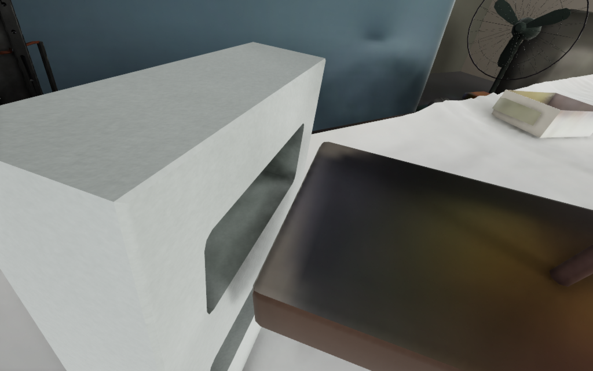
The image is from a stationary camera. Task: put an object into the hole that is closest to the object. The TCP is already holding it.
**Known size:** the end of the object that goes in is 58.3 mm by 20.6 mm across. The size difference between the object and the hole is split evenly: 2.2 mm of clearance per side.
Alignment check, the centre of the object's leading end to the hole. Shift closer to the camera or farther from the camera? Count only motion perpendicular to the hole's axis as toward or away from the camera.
closer
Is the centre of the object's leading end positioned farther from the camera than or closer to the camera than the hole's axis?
farther
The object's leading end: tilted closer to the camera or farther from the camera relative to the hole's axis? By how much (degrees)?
farther, 1°
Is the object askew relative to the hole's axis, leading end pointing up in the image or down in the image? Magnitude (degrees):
down, 1°
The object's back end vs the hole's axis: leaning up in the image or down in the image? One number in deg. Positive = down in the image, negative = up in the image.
-1
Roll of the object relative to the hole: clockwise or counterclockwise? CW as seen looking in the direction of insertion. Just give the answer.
counterclockwise
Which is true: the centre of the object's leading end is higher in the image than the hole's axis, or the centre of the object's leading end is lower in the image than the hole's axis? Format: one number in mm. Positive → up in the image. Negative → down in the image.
-3.3
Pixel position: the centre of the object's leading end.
(292, 218)
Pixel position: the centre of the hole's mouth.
(267, 198)
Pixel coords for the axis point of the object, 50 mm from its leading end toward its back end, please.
(467, 273)
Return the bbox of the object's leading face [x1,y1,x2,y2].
[248, 138, 321, 324]
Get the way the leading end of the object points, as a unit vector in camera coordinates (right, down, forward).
[-0.94, -0.28, 0.19]
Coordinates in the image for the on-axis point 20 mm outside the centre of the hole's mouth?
(335, 220)
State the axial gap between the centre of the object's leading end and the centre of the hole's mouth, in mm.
7.6 mm
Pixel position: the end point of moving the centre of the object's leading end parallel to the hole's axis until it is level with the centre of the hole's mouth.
(268, 210)
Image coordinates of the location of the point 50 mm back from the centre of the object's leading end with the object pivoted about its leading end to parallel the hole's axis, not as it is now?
(465, 275)
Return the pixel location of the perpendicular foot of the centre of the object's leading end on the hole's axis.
(292, 206)
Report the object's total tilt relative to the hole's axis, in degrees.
1°
